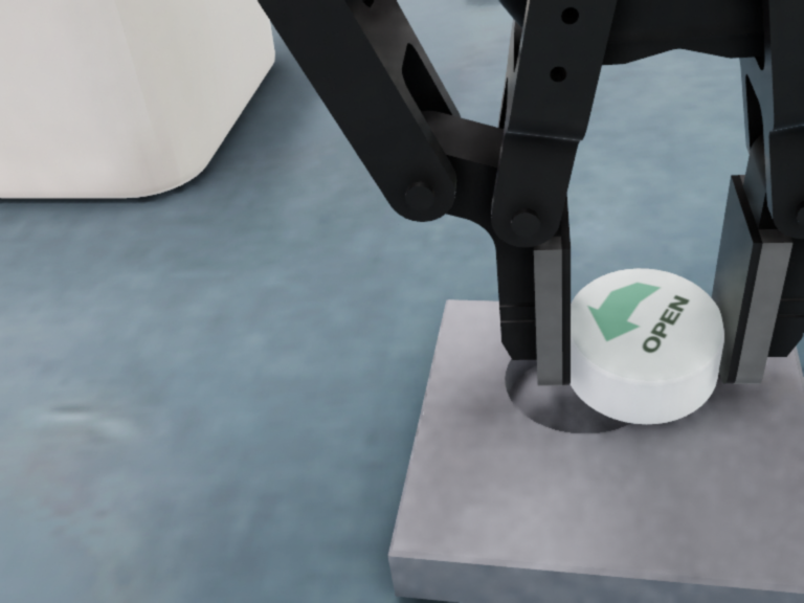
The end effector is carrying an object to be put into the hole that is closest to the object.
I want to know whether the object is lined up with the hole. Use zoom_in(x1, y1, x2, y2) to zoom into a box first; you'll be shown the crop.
zoom_in(364, 163, 804, 603)
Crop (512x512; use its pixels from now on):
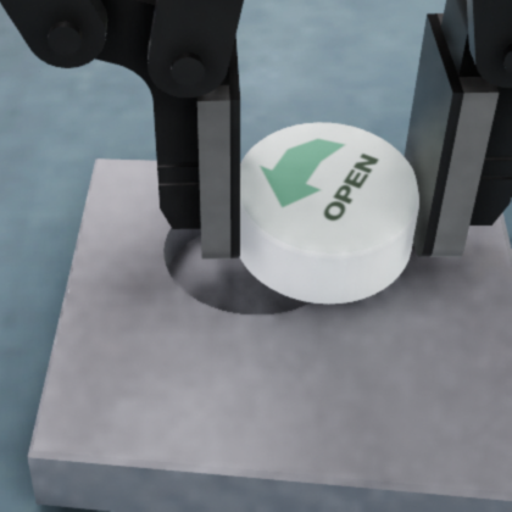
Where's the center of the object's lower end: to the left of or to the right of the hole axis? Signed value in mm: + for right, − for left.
12
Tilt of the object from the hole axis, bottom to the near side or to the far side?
Far side
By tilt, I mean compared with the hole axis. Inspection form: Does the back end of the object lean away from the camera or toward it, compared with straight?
The back end leans 8° toward the camera.
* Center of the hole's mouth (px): (252, 250)
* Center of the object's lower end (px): (320, 233)
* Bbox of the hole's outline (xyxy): [164, 194, 343, 314]
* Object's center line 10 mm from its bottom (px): (324, 197)
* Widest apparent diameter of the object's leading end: 180 px
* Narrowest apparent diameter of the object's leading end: 134 px
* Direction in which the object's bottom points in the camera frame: [0.12, 0.68, 0.72]
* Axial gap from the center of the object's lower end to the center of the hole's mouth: 4 mm
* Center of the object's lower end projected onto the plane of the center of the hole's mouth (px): (319, 247)
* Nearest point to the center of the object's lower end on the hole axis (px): (252, 236)
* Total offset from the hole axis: 12 mm
